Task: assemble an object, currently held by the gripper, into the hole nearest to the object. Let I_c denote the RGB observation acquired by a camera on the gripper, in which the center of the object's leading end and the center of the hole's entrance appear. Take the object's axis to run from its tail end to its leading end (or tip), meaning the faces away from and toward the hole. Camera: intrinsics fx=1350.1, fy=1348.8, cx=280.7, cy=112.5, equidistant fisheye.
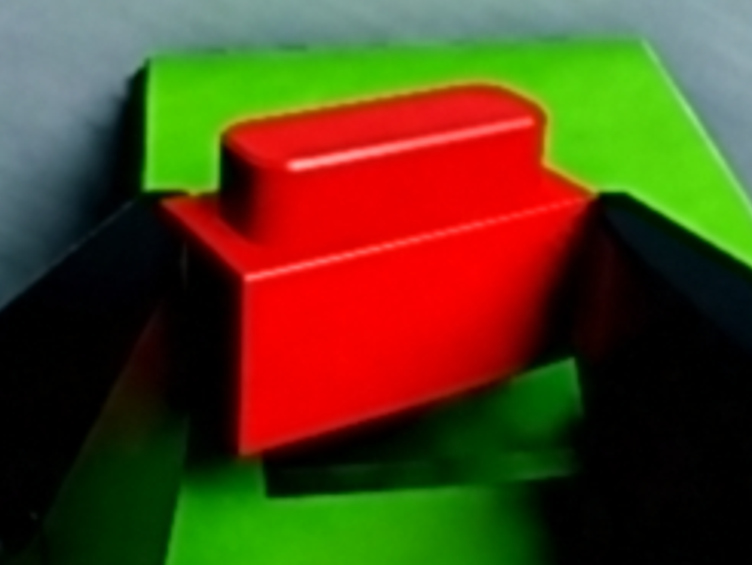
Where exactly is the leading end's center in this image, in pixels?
(373, 364)
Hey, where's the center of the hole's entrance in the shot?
(459, 417)
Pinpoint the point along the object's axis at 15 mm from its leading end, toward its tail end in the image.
(383, 200)
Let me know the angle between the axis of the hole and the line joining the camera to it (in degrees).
47
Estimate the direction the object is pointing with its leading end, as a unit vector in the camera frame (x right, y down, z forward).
[-0.02, 0.94, 0.34]
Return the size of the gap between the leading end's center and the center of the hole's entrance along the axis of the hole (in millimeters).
6.0
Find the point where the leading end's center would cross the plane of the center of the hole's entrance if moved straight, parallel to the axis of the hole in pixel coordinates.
(371, 416)
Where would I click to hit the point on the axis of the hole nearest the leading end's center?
(464, 365)
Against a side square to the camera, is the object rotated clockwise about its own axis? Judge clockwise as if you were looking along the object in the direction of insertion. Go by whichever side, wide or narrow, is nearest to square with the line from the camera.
No
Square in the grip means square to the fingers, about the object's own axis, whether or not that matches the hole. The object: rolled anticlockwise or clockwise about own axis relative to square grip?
Anticlockwise
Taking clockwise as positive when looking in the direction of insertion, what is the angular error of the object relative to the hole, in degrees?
-24°
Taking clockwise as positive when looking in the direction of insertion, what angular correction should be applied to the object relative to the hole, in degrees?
24°
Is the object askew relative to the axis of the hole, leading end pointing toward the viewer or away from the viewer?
Toward
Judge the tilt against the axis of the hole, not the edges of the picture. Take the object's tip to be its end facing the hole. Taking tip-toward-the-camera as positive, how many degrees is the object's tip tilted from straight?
10 degrees
